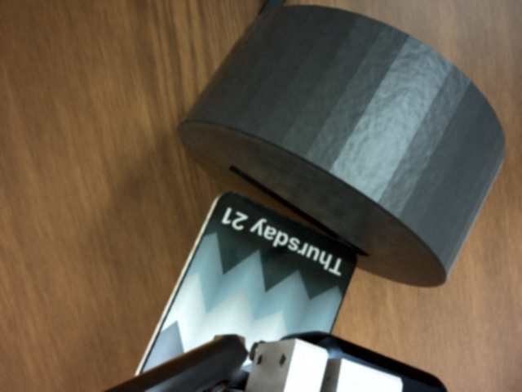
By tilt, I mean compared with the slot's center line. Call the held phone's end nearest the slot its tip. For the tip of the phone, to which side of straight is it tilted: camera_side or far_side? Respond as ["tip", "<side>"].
["tip", "camera_side"]

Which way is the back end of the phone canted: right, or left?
It's canted right.

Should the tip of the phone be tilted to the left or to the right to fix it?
The tip should be tilted to the right.

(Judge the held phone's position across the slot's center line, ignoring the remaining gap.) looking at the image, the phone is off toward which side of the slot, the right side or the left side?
the left side

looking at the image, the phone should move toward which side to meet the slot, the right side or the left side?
the right side

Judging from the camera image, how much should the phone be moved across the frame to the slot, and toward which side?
0.7 mm toward the right
